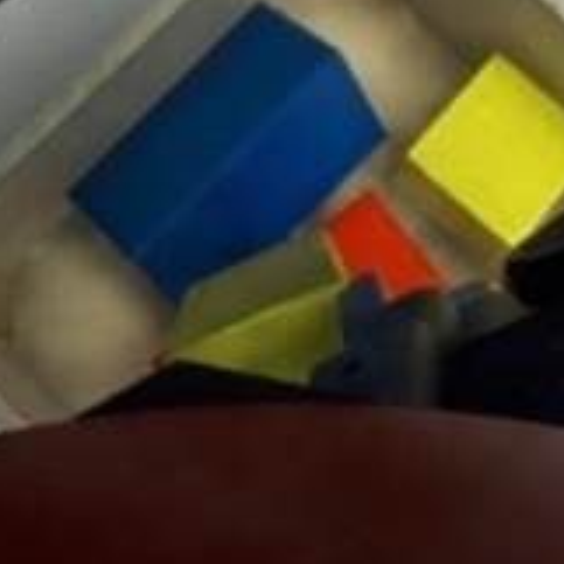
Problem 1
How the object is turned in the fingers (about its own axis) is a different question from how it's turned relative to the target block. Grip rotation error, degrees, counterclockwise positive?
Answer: -5°
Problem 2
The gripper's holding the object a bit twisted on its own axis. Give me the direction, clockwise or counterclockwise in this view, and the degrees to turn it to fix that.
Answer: Counterclockwise, 5°
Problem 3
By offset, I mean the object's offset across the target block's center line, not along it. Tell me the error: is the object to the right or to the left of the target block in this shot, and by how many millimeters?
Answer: To the left, 3.4 millimeters
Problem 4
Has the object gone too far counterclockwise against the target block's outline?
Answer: No
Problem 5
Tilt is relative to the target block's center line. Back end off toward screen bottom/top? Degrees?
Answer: Toward screen bottom, 16°
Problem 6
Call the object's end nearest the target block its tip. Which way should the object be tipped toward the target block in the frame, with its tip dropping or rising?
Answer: dropping
